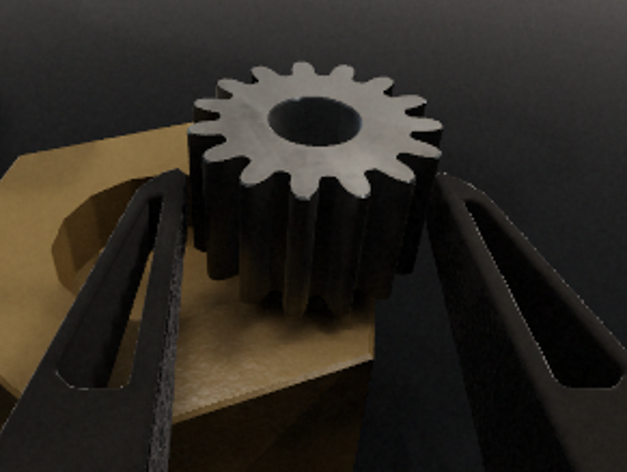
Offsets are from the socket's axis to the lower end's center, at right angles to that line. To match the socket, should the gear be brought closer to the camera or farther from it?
Farther

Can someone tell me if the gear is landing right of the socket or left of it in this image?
It's landing right of it.

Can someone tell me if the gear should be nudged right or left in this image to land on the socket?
It should be nudged left.
